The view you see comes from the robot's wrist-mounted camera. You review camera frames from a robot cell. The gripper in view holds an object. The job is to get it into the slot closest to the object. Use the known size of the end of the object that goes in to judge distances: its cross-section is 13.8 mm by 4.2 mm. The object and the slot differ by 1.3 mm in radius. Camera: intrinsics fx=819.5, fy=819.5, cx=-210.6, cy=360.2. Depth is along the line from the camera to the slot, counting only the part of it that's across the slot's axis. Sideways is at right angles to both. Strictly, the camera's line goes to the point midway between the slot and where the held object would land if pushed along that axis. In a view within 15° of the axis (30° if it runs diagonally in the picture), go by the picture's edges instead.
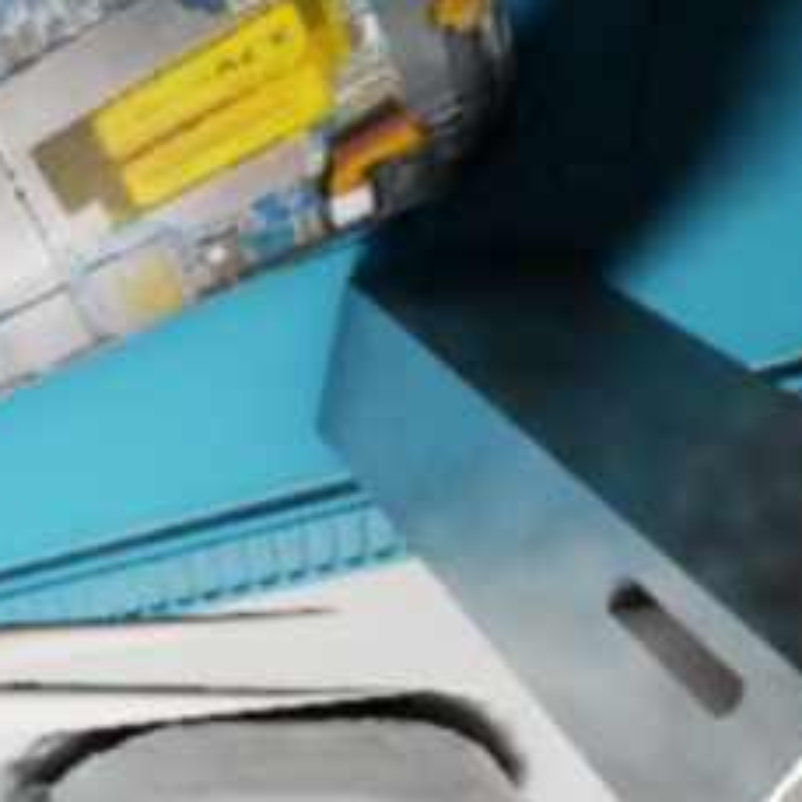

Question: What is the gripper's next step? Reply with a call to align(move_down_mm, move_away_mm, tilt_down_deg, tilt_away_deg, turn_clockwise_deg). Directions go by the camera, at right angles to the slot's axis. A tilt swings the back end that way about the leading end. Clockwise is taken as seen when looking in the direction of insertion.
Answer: align(2.4, -0.2, 0, 2, 9)
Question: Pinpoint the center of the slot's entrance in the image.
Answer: (670, 643)
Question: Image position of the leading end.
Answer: (375, 647)
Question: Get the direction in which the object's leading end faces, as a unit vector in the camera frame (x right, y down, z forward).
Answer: [0.99, -0.13, -0.09]
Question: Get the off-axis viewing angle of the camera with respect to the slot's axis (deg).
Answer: 54.0
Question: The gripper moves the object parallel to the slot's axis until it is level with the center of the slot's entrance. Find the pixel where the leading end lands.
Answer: (658, 622)
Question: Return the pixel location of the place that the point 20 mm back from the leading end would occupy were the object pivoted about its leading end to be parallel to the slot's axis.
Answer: (204, 662)
